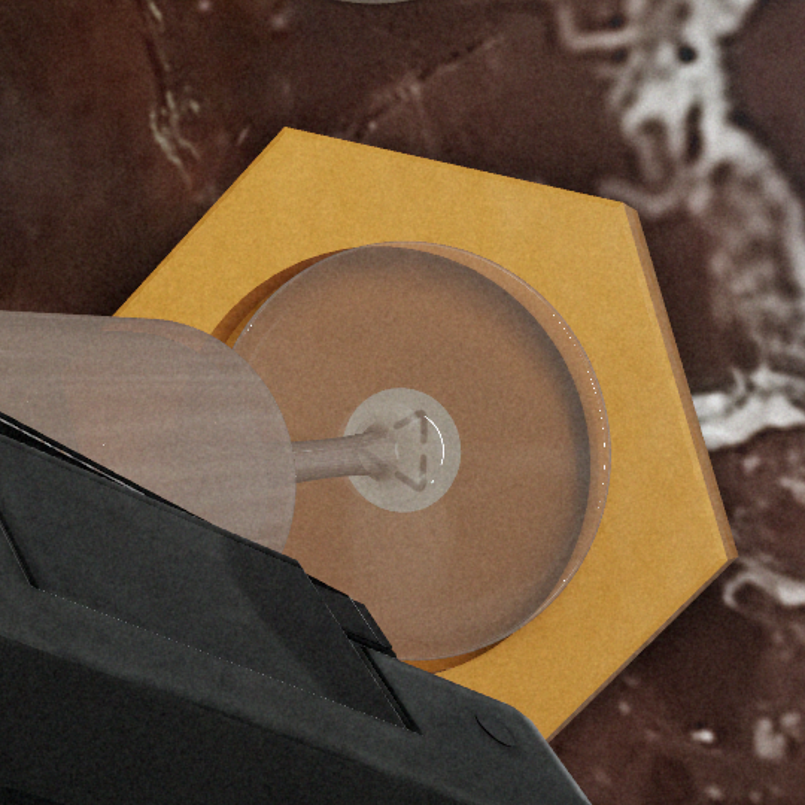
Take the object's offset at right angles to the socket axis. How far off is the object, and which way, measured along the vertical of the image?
2 mm toward the top

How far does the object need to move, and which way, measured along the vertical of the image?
2 mm toward the bottom

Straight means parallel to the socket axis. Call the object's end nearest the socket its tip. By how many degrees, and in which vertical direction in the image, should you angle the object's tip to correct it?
2° down

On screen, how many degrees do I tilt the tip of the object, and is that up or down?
2°, down

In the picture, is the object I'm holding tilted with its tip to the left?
No

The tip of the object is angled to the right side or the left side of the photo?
It is angled to the right side.

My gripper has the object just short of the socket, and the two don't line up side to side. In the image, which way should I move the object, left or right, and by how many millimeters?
Left, 7 mm
